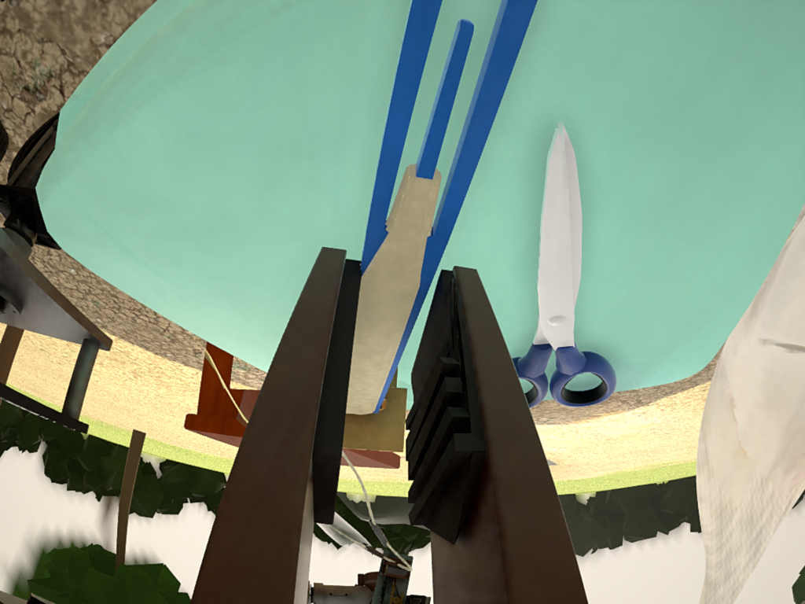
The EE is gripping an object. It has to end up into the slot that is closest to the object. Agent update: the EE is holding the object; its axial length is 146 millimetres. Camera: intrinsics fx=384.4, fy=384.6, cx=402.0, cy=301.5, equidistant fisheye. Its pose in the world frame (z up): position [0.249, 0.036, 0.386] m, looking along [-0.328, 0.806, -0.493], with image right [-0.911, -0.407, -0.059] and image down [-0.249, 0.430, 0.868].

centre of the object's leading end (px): x=358, y=409
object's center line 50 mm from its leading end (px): x=376, y=340
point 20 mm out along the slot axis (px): x=367, y=401
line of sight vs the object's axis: 18.0°
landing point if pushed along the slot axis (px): x=358, y=409
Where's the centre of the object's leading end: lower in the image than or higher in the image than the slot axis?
lower
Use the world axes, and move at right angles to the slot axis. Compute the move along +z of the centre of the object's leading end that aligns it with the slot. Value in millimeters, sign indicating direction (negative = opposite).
-3
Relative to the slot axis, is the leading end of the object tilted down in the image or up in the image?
down
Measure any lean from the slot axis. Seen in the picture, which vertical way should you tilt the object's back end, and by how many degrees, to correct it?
Down, 17.4°
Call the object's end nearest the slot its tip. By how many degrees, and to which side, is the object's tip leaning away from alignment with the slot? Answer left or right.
3.6 degrees, left
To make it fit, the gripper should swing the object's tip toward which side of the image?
Right
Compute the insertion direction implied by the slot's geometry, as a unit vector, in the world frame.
[-0.27, 0.94, -0.22]
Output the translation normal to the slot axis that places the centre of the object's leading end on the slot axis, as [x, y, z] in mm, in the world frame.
[-1.8, -1.1, -2.6]
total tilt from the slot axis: 17.8°
